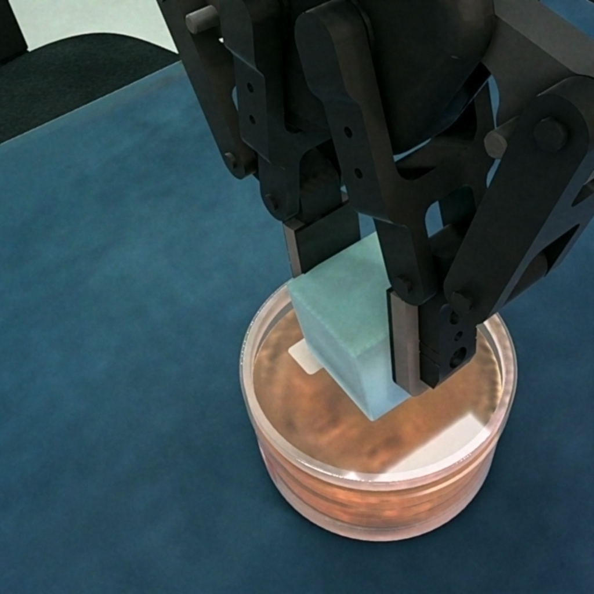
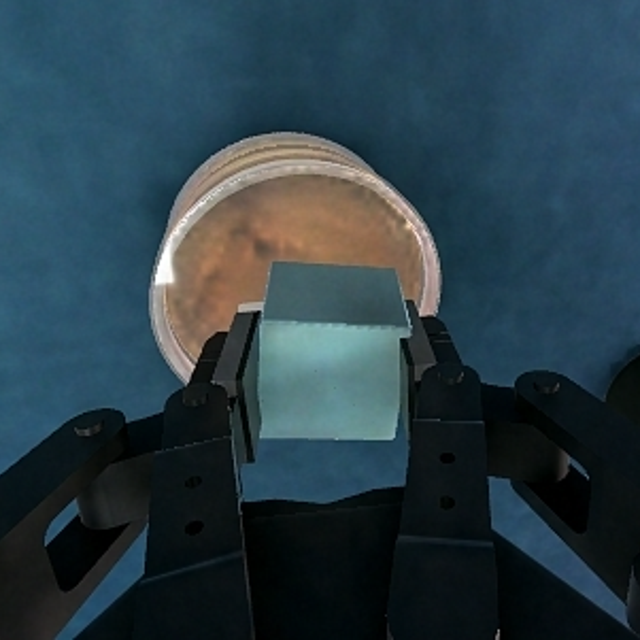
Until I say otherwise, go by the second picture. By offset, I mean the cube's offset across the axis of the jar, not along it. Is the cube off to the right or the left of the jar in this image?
The right

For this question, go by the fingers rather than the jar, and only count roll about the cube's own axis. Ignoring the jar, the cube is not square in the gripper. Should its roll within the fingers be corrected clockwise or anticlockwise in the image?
Anticlockwise

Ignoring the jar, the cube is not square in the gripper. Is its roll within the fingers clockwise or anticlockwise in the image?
Clockwise

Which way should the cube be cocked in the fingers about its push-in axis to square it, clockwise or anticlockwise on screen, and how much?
anticlockwise, 8.1°

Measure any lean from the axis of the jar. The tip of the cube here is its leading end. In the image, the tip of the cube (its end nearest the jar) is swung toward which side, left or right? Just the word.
right

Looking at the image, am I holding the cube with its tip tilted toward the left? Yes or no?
No

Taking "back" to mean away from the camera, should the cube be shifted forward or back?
forward

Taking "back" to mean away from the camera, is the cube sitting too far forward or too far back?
too far back
